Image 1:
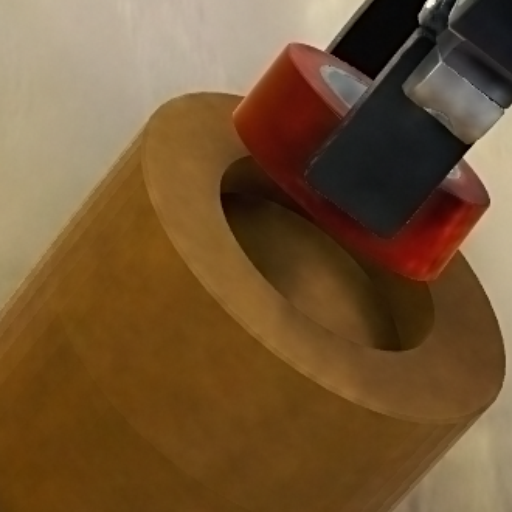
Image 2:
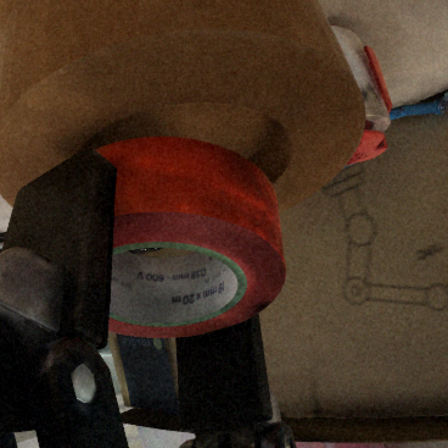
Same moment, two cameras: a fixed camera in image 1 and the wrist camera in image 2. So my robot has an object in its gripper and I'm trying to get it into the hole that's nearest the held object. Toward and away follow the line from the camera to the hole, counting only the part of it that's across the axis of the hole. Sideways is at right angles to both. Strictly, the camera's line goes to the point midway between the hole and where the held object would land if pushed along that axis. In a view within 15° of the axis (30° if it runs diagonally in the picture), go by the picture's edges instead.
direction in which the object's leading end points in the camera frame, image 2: [-0.01, -0.75, 0.66]

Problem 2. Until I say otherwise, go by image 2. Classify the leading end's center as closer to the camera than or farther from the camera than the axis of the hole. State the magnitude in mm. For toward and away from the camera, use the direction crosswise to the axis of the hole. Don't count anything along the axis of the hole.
2 mm farther

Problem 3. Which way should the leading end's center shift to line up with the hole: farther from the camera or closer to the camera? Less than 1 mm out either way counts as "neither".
closer
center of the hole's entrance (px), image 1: x=328, y=250
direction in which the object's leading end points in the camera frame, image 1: [-0.62, 0.76, 0.20]
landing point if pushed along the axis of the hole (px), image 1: x=304, y=229

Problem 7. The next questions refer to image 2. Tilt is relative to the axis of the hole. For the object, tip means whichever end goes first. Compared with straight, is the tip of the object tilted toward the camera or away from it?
The tip is tilted 14° away from the camera.
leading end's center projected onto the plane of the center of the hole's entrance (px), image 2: x=158, y=179
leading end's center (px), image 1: x=333, y=195

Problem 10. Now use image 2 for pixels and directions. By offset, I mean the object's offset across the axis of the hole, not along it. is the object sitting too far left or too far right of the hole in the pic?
too far left

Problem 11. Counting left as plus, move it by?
-6 mm
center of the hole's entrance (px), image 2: x=183, y=172
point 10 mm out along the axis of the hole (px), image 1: x=357, y=217

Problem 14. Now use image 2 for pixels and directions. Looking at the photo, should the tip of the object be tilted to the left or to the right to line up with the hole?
To the left.

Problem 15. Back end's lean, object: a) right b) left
b
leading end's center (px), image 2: x=163, y=218

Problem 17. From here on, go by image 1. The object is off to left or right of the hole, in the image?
Left

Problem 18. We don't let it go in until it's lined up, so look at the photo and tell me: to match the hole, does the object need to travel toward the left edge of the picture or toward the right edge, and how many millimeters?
Toward the right edge, 6 mm

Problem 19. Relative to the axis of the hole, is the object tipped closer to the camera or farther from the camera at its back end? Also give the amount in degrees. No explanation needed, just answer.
15 degrees farther

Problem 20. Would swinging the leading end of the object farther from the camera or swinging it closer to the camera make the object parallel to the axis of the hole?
farther
